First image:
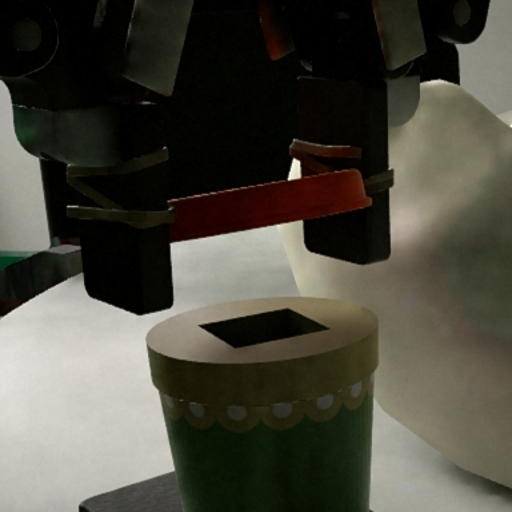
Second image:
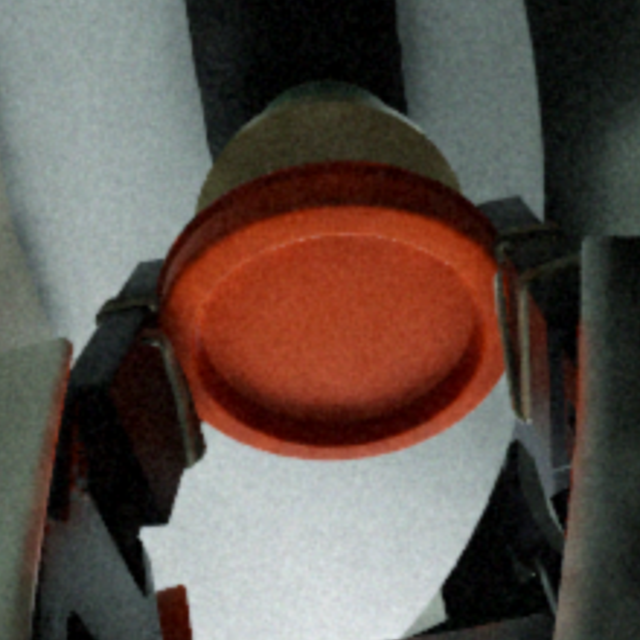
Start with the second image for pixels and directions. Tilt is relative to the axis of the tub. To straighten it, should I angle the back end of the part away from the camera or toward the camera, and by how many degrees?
Toward the camera, 12 degrees

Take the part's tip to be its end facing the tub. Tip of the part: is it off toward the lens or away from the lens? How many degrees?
Toward the lens, 12°

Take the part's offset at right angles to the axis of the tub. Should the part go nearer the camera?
Yes

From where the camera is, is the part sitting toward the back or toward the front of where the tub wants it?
back

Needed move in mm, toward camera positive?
4.2 mm
